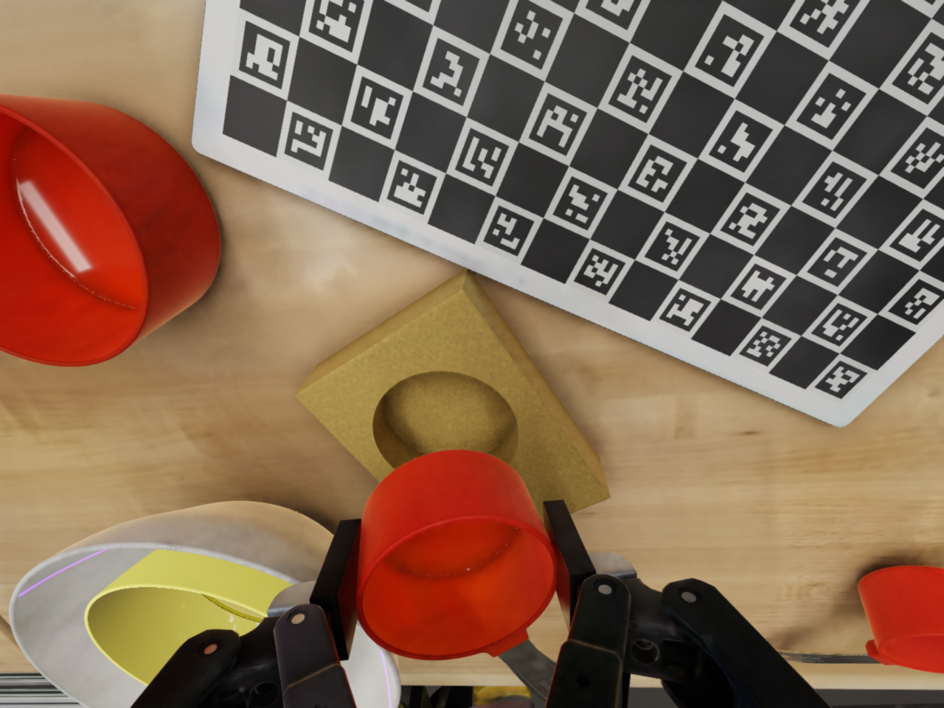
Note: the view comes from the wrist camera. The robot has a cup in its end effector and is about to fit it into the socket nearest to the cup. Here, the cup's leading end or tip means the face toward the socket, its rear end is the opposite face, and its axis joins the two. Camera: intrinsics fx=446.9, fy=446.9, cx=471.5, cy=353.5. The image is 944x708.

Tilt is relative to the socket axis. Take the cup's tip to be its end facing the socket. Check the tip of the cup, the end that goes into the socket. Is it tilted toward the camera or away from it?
Away from it
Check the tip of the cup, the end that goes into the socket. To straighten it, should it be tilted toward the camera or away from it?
Toward the camera
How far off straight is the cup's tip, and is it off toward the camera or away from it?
5°, away from the camera
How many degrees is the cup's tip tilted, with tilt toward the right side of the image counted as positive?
-14°
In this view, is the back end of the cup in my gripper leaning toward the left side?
No
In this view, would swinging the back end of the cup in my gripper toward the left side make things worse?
No
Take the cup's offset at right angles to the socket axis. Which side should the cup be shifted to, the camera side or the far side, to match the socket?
The camera side, 7.0 mm.
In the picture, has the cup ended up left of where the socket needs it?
No
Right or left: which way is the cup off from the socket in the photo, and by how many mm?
Right, 5.8 mm
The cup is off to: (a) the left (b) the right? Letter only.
b
